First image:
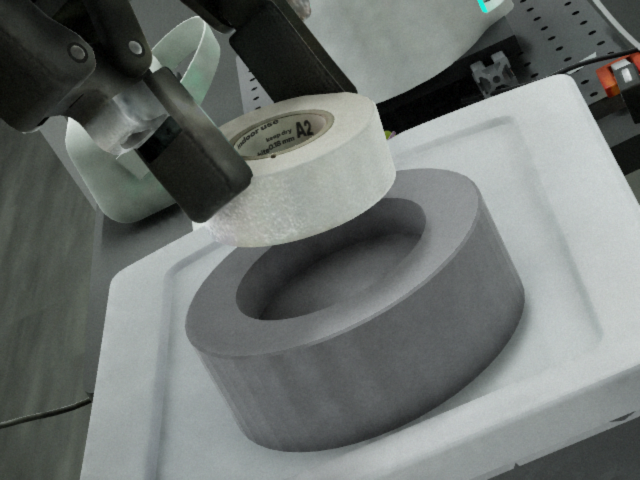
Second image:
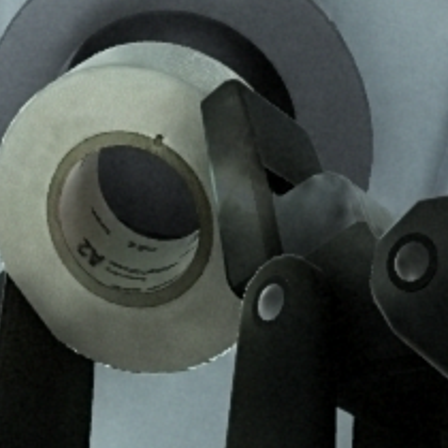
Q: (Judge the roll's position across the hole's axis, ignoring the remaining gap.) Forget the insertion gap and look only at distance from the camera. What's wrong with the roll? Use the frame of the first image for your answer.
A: Too far from the camera.
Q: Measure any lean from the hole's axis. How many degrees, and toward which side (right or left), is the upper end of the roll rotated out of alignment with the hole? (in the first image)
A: 8° to the right
